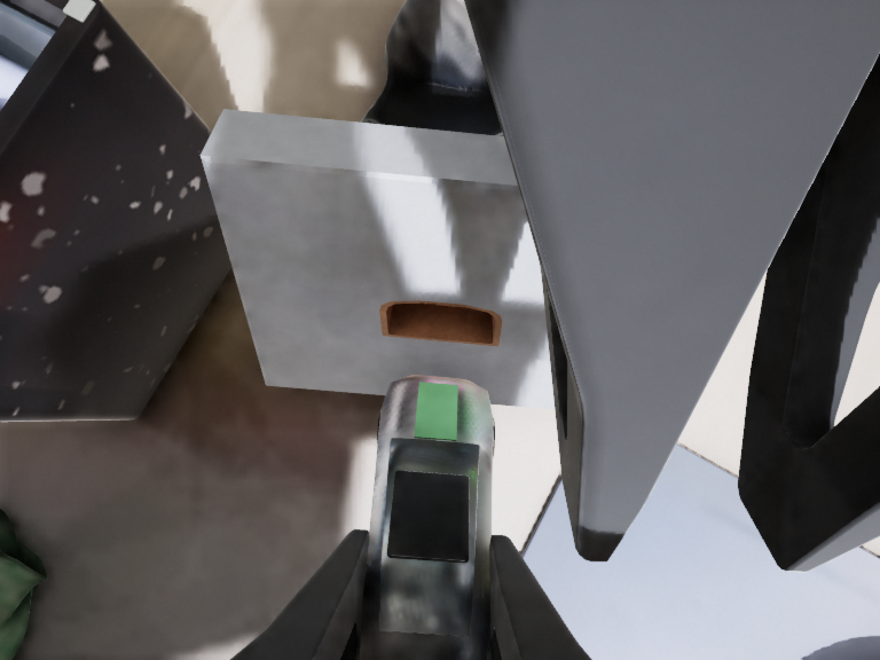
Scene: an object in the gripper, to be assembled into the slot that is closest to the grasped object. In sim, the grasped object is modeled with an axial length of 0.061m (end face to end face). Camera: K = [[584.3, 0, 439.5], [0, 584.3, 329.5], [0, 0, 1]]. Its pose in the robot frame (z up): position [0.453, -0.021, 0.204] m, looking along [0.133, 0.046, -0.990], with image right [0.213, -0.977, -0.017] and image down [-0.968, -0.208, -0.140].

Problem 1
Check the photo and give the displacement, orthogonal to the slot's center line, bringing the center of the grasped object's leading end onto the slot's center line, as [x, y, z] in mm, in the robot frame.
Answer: [2.1, 0.5, 3.6]

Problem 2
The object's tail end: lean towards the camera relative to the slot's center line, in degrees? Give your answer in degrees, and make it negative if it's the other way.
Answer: 1.2

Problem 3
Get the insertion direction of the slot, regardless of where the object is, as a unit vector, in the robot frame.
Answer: [0.85, 0.15, -0.50]

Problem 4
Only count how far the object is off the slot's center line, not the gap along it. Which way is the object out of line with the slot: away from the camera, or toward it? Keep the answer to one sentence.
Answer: It is out of line away from the camera.

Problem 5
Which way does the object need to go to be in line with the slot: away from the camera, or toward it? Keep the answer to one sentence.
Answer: It needs to go toward the camera.

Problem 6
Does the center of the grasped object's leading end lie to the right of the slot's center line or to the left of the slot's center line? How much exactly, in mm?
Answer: 0 mm
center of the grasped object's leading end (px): [439, 381]
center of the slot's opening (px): [441, 322]
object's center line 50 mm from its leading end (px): [425, 626]
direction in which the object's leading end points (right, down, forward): [0.05, -0.77, 0.64]
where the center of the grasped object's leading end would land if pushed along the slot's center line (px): [442, 333]
